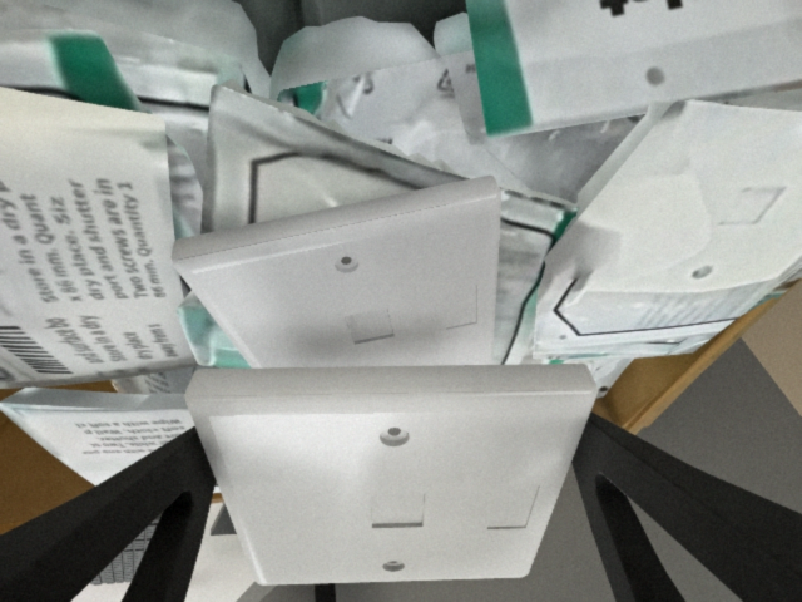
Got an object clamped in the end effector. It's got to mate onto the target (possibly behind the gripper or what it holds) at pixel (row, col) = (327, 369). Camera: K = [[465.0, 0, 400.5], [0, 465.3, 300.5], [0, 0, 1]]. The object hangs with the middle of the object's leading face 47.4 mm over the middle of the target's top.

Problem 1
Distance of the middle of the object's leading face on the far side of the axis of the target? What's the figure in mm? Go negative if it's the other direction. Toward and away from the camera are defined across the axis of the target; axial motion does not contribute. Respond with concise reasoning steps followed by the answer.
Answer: Leading end at (393, 480), target at (369, 327)
Gap along the axis ≈ 47.4 mm
Pushed straight on, it lands at (372, 341)
Its miss has a component of 14.1 px further from the camera
Scale that way ≈ 1.72 px/mm
Offset = 14.1 / 1.72 = 8.2 mm
=> 8.2

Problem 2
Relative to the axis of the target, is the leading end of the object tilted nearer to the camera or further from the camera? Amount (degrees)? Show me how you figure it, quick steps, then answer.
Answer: If it were straight, the object would be seen about 72° from end-on
It's seen about 58° from end-on
Its rear end leans 72 - 58 = 14° nearer to the camera, so its leading end points further from the camera
=> Further, 14°

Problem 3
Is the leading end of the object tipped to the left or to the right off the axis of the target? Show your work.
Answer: Leading end at (393, 480)
10 mm back along its center line: (394, 515)
If it were straight, that would be at (399, 518)
The difference has a component of 4.4 px to the left
At about 3.8 px/mm, that's 4.4 / 3.8 = 1.2 mm
Its rear end leans asin(1.2 / 10) = 7° that way, so its leading end points to the right
=> Right

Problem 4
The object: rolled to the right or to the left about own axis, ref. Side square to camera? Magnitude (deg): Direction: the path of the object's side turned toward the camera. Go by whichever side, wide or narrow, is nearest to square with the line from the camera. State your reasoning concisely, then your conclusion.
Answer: Across its leading end, its midline runs from (232, 484) to (550, 477)
Square to the camera, that would run from (233, 485) to (550, 475)
So it's rolled about 1° to the right
=> Right, 1°

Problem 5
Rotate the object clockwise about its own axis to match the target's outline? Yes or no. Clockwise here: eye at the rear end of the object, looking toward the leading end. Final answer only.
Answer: No
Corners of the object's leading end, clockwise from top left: (191, 369), (589, 363), (523, 552), (259, 560)
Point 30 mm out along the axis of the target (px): (382, 410)
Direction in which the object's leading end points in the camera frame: [-0.03, -0.59, 0.80]
